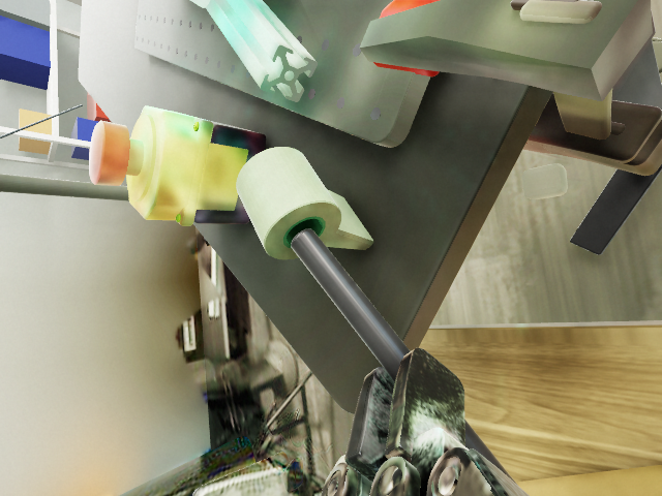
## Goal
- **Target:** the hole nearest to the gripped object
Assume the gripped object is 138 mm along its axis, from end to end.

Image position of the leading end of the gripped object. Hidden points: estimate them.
(300, 235)
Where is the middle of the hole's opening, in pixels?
(304, 233)
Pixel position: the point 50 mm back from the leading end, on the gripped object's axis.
(380, 338)
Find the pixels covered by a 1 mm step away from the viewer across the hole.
1.3
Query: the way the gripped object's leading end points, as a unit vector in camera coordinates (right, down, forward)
[-0.61, -0.75, 0.25]
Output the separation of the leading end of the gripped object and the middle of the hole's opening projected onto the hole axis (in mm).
3 mm
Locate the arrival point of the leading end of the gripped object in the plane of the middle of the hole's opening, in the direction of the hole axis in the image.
(297, 231)
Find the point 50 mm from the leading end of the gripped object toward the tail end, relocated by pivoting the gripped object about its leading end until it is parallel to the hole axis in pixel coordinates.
(362, 347)
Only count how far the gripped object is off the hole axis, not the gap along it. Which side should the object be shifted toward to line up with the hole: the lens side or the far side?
the far side
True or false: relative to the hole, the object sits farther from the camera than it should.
False
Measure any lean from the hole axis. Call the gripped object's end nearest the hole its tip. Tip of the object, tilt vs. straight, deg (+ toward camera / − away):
13°
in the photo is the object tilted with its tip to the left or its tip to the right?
left
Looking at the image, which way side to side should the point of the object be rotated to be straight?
Right
